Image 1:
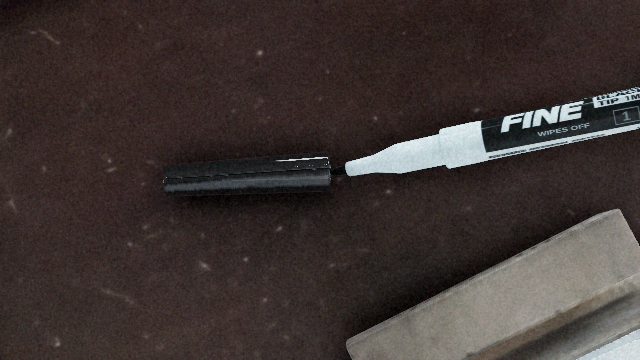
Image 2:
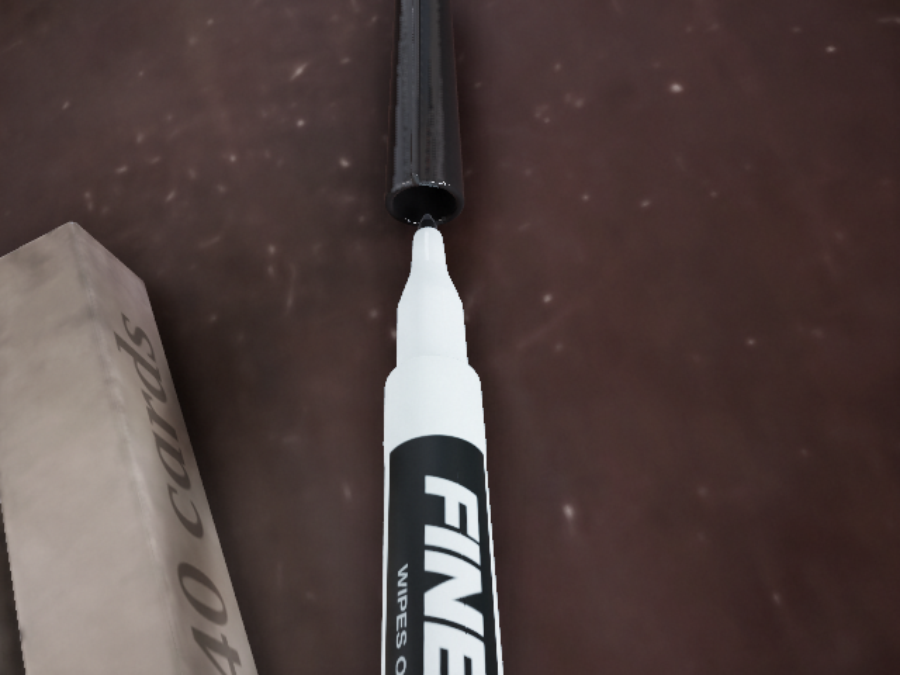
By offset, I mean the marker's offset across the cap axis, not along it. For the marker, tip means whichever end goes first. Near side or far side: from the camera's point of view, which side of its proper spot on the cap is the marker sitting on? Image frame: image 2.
Far side
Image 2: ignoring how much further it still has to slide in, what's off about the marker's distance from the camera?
it's too far
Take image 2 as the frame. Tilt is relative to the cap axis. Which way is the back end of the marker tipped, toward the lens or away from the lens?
Toward the lens
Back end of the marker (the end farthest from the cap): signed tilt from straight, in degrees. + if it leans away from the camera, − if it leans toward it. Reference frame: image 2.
-20.0°
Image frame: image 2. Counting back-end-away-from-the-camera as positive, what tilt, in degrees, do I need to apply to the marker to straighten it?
20.0 degrees
